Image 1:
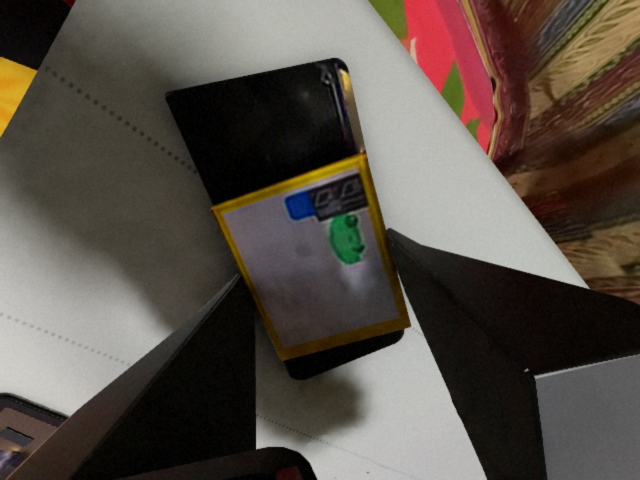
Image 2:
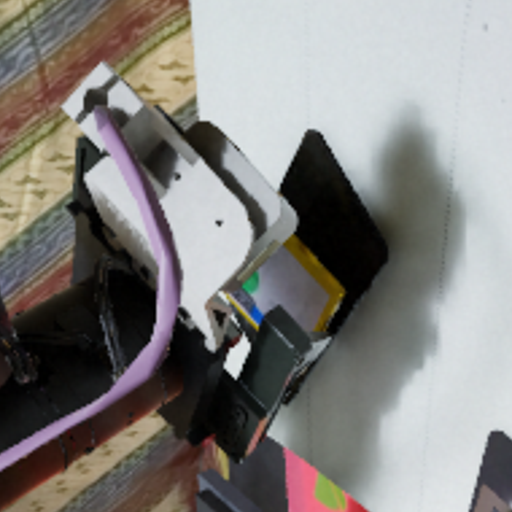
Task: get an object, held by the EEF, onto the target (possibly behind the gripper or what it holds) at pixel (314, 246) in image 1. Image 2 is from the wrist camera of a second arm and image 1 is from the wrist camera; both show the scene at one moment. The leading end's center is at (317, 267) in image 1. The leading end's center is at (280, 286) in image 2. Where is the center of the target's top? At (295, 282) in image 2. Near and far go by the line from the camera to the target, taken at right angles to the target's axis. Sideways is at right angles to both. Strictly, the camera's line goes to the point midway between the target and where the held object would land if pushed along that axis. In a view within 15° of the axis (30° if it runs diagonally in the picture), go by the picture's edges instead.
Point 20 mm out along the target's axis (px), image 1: (323, 261)
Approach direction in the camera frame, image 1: [-0.20, -0.30, 0.93]
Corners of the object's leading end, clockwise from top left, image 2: (252, 186), (347, 290), (304, 372), (222, 283)
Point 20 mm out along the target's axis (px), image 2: (263, 291)
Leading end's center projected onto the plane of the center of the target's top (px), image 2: (300, 281)
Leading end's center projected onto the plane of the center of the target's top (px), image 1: (312, 257)
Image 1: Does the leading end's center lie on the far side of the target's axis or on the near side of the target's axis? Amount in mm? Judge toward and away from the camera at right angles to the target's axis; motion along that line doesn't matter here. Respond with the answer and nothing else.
5 mm to the far side
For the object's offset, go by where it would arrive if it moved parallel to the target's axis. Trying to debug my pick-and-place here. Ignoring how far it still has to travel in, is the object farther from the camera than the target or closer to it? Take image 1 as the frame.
Farther
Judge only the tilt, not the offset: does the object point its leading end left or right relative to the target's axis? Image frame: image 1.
Right
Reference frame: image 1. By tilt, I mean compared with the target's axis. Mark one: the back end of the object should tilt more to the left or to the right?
right
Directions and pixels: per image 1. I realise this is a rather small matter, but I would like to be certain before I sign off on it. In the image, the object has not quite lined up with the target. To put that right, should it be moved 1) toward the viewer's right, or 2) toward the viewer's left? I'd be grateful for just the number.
1
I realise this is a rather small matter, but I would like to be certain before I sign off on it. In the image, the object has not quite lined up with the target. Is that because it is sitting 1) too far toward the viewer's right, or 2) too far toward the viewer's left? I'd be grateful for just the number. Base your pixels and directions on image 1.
2
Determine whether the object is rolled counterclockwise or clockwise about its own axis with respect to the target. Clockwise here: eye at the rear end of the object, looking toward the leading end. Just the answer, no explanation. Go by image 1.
Counterclockwise
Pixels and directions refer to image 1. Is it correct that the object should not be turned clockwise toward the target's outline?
No
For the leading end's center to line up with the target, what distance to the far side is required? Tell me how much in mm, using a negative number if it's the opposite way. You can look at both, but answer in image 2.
6
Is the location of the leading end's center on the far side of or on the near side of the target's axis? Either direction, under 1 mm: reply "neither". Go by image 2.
Near side
